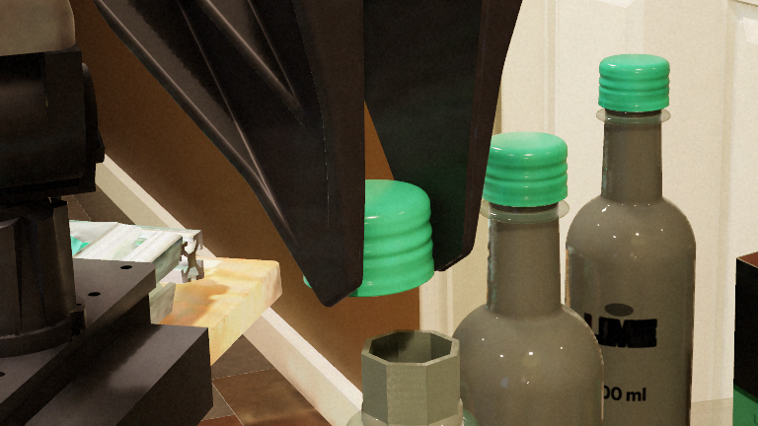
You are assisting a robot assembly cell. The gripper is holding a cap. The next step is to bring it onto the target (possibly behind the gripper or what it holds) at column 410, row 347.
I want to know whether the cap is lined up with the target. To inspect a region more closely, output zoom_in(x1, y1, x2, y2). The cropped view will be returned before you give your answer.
zoom_in(190, 60, 540, 410)
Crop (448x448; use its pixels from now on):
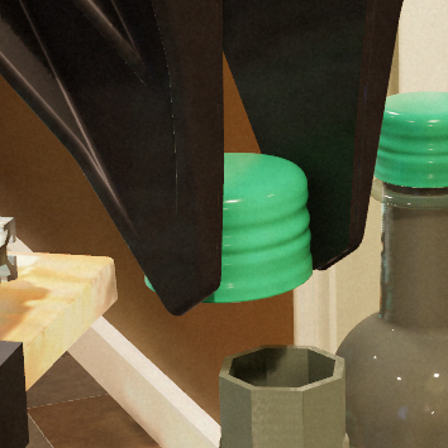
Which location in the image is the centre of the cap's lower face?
(229,275)
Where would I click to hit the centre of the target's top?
(282,367)
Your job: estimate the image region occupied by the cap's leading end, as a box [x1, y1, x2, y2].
[145, 249, 312, 304]
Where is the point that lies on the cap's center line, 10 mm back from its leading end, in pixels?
(225,213)
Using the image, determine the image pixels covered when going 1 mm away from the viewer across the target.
2.4
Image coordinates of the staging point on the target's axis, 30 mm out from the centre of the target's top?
(278,181)
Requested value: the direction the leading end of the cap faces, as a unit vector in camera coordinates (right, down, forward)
[0.05, 0.96, 0.28]
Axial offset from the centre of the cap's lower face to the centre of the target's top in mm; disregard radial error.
15.2 mm
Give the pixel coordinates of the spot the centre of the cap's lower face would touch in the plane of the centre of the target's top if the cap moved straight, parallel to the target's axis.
(231,368)
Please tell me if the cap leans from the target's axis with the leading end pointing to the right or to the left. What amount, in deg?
2° right
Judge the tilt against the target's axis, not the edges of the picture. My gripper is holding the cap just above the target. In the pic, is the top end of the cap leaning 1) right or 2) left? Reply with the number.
2
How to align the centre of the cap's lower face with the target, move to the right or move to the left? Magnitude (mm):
7.8 mm right
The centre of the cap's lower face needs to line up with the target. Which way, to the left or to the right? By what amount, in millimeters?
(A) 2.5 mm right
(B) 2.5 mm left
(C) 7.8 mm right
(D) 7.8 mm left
C
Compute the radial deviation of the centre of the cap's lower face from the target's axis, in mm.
7.8
